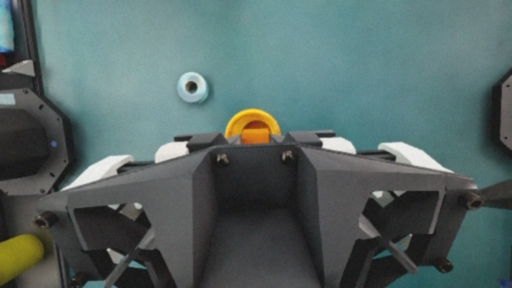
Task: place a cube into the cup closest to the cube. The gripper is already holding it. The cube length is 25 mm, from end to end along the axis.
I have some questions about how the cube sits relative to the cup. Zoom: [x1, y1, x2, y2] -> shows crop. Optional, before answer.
[210, 80, 310, 180]
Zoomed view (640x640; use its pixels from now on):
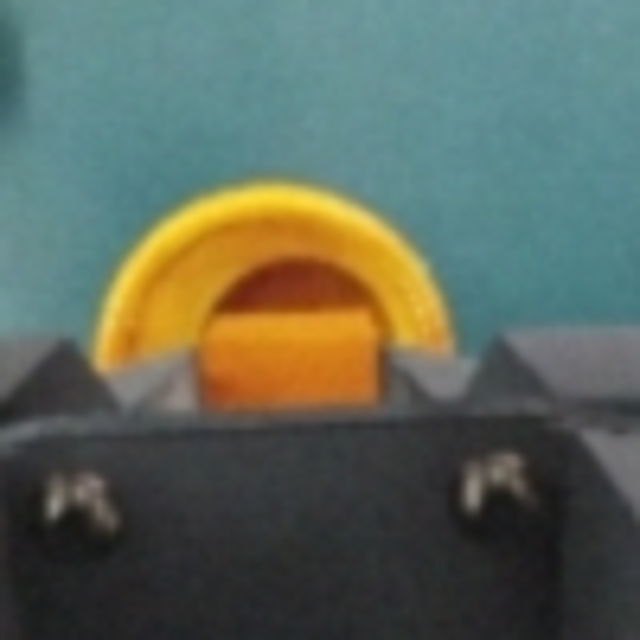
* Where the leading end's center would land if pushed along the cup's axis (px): (296, 388)
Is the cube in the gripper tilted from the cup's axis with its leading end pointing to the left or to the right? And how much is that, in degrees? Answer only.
3° left
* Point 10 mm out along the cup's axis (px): (264, 373)
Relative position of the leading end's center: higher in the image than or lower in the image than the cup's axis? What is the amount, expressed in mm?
2.8 mm lower
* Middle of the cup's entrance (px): (270, 370)
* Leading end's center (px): (294, 389)
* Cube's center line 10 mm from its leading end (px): (293, 401)
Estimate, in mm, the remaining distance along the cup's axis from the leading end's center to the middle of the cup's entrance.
Can't tell exactly from nearly end-on: probably 0 to 14 mm. A look from the side would help.
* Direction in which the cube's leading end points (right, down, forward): [0.02, -0.21, 0.98]
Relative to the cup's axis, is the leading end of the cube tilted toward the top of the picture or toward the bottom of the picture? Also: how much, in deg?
8° up
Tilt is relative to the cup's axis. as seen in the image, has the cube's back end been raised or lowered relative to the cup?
it's been lowered.
